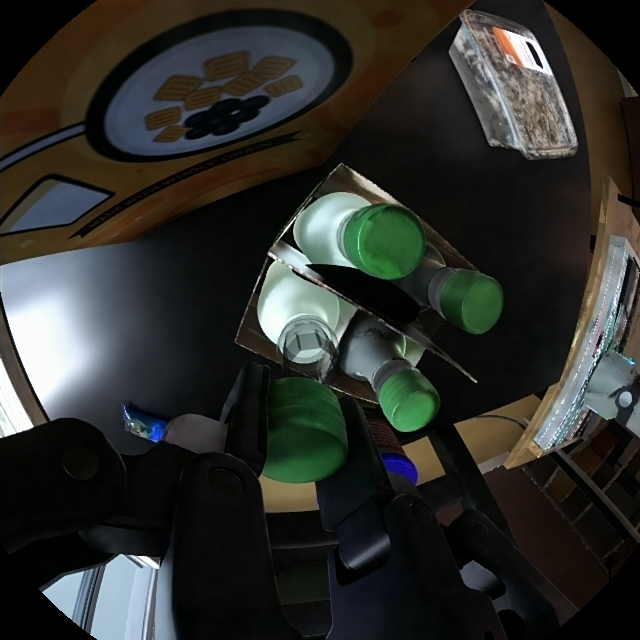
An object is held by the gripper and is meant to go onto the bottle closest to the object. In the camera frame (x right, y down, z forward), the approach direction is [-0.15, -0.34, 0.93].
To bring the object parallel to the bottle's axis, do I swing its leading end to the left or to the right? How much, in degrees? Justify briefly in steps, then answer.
Leading end at [295, 410]
10 mm back along its center line: [296, 436]
If it were straight, that would be at [297, 434]
The difference has a component of 1.8 px to the left
At about 3.9 px/mm, that's 1.8 / 3.9 = 0.5 mm
Its rear end leans asin(0.5 / 10) = 3° that way, so its leading end points to the right
Final answer: left, 3°
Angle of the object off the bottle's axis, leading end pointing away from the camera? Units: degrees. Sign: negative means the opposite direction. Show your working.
If it were straight, the object would be seen about 39° from end-on
It's seen about 44° from end-on
Its rear end leans 44 - 39 = 5° further from the camera, so its leading end points nearer to the camera
Final answer: -5
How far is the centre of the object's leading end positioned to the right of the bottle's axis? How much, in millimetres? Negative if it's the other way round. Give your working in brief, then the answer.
Leading end at [295, 410], bottle at [312, 370]
Gap along the axis ≈ 21.1 mm
Pushed straight on, it lands at [290, 372]
Its miss has a component of 22.0 px to the left
Scale that way ≈ 2.84 px/mm
Offset = 22.0 / 2.84 = 7.7 mm
Final answer: -7.7
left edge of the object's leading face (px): [251, 415]
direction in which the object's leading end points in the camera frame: [-0.11, -0.41, 0.90]
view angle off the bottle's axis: 32°
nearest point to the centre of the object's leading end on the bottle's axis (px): [322, 407]
